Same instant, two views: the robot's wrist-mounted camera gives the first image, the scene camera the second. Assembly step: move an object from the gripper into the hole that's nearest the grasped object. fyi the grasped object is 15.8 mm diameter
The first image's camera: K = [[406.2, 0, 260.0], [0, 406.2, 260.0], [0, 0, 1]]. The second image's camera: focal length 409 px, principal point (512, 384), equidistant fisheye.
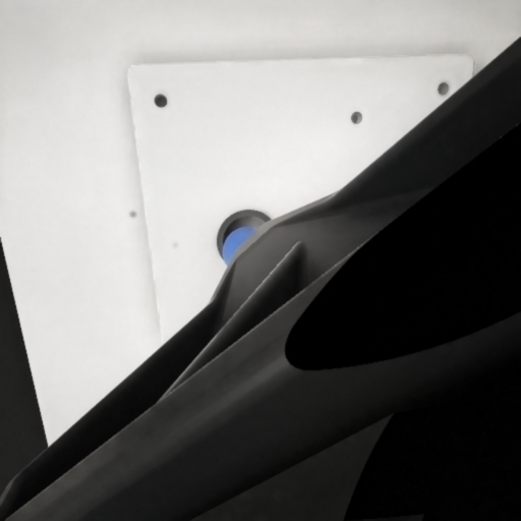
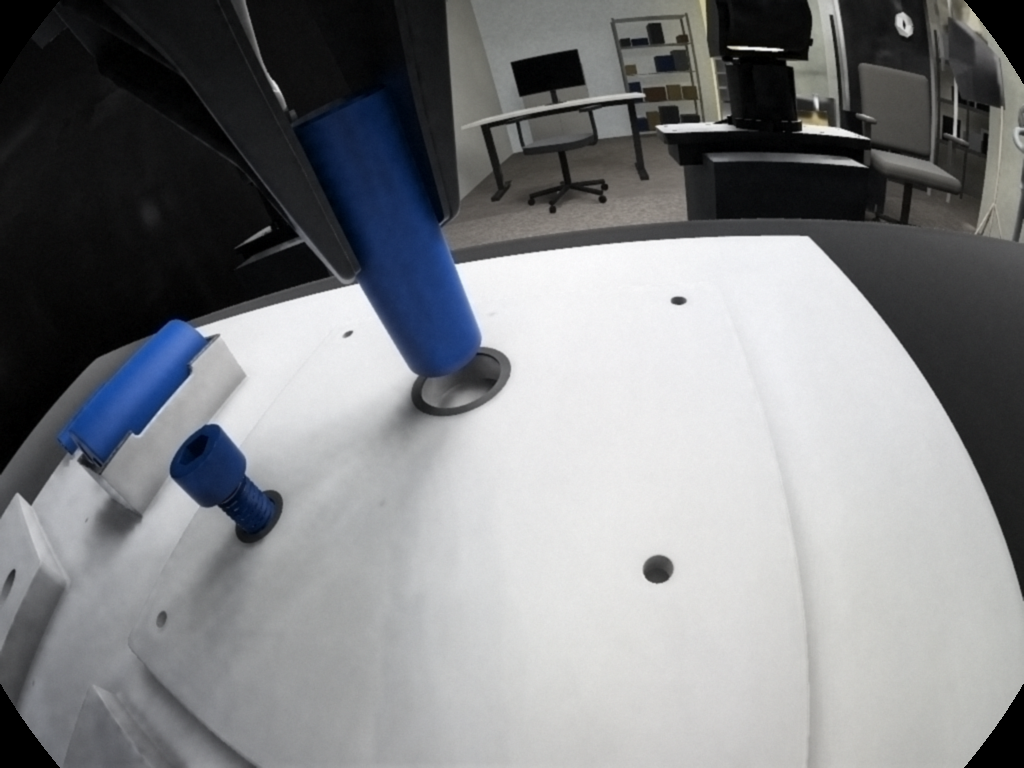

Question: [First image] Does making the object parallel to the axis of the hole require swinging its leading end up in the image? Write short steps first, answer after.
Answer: Leading end at (246, 251)
10 mm back along its center line: (255, 256)
If it were straight, that would be at (249, 259)
The difference has a component of 2.3 px up in the image
At about 3.25 px/mm, that's 2.3 / 3.25 = 0.7 mm
Its back end leans asin(0.7 / 10) = 4° that way, so its leading end points down in the image
Answer: Yes

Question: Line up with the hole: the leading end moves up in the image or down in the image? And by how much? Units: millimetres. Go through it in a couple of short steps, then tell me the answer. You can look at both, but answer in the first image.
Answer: Leading end at (246, 251), hole at (248, 241)
Gap along the axis ≈ 6.8 mm
Pushed straight in, it lands at (244, 246)
Its miss has a component of 5.1 px down in the image
Scale that way ≈ 2.9 px/mm
Offset = 5.1 / 2.9 = 1.8 mm
Answer: Up, 1.8 mm

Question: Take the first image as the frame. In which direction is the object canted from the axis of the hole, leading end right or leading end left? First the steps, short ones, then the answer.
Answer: Leading end at (246, 251)
10 mm back along its center line: (255, 256)
If it were straight, that would be at (249, 259)
The difference has a component of 6.3 px right
At about 3.34 px/mm, that's 6.3 / 3.34 = 1.9 mm
Its back end leans asin(1.9 / 10) = 11° that way, so its leading end points left
Answer: Left

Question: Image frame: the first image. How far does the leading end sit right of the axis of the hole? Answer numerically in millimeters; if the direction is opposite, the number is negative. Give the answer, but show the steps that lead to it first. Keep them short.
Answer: Leading end at (246, 251), hole at (248, 241)
Gap along the axis ≈ 6.8 mm
Pushed straight in, it lands at (244, 246)
Its miss has a component of 4.2 px left
Scale that way ≈ 2.96 px/mm
Offset = 4.2 / 2.96 = 1.4 mm
Answer: -1.4
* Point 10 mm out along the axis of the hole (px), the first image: (251, 247)
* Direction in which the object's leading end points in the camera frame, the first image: [-0.32, -0.18, 0.93]
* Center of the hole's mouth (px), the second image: (459, 378)
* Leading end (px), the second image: (443, 347)
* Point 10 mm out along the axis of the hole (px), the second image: (443, 338)
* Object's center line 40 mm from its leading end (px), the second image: (355, 161)
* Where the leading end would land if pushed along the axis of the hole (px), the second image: (454, 374)
